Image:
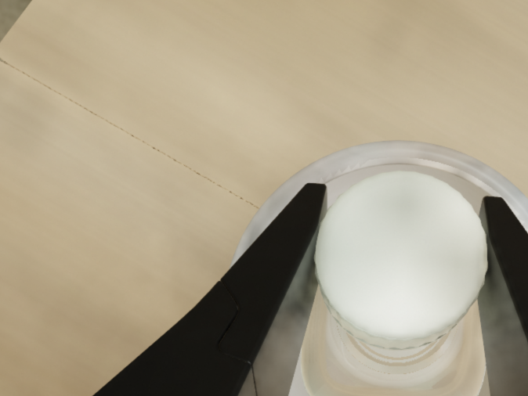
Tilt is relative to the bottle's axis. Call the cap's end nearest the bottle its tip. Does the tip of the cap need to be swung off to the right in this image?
Yes.
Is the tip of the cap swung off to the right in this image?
No.
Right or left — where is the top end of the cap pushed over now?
It is pushed over to the right.
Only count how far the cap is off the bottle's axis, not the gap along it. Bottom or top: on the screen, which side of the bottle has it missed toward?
top
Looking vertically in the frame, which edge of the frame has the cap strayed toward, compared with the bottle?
The top edge
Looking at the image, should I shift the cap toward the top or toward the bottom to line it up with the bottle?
Shift it toward the bottom of the image.
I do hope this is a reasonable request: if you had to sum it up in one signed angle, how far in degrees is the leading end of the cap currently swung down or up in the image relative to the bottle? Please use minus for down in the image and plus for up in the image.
-7°
